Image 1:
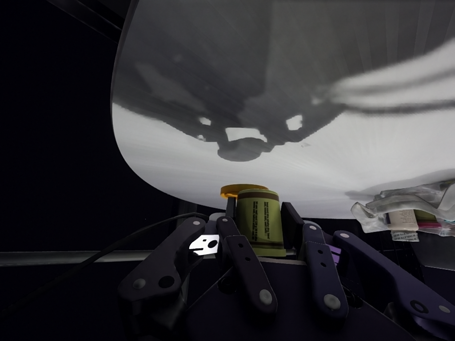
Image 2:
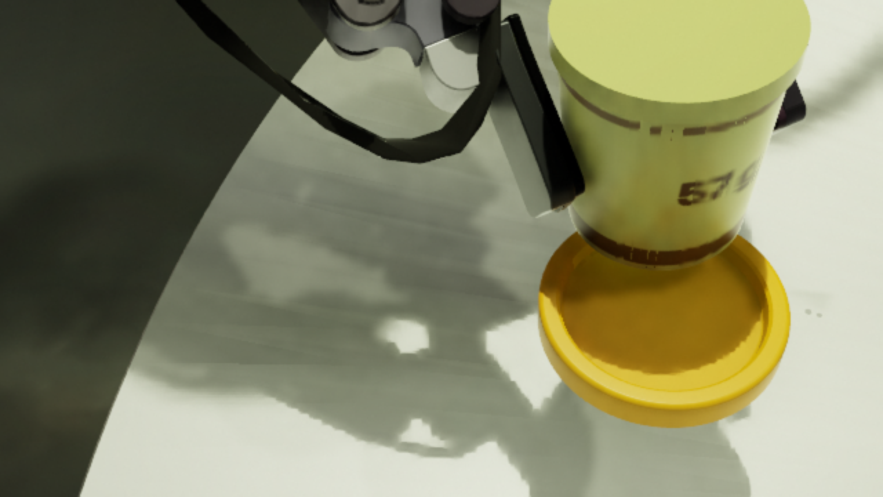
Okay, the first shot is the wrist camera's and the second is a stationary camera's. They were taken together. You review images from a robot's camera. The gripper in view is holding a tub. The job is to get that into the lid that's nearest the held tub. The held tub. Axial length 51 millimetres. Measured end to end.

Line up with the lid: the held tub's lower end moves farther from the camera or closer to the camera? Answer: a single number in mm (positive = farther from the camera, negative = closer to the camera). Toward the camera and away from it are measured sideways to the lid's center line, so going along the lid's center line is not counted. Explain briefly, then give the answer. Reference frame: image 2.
Image 2: leading end at (654, 207), lid at (663, 300)
Image 1: leading end at (257, 193), lid at (244, 196)
Let g be the gap along the axis, d the offset away from image 2's camera, and s the offset to the right in image 2
s ≈ -5.1 mm
In image 2 it looks 19.4 mm out along the axis: 0.6 g + 0.8 d + 0.02 s = 19.4
In image 1 it looks -3.3 mm out along the axis: 0.98 g - 0.14 d + 0.13 s = -3.3
Solving: g = 0.7 mm, d = 23.8 mm
=> -23.8
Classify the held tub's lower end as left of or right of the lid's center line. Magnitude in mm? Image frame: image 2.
5.1 mm left
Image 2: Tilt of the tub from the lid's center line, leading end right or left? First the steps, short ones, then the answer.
Leading end at (654, 207)
50 mm back along its center line: (677, 19)
If it were straight, that would be at (684, 23)
The difference has a component of 8.4 px left
At about 5.65 px/mm, that's 8.4 / 5.65 = 1.5 mm
Its back end leans asin(1.5 / 50) = 2° that way, so its leading end points right
=> right
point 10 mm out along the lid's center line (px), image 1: (244, 206)
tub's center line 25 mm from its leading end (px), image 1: (257, 221)
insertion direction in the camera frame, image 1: [0.05, -0.94, 0.33]
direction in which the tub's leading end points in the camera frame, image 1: [0.07, -0.93, 0.36]
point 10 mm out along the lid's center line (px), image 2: (669, 269)
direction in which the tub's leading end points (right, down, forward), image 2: [0.07, 0.65, 0.76]
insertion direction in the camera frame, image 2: [0.05, 0.63, 0.77]
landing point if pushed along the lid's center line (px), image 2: (654, 210)
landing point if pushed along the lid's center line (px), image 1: (257, 192)
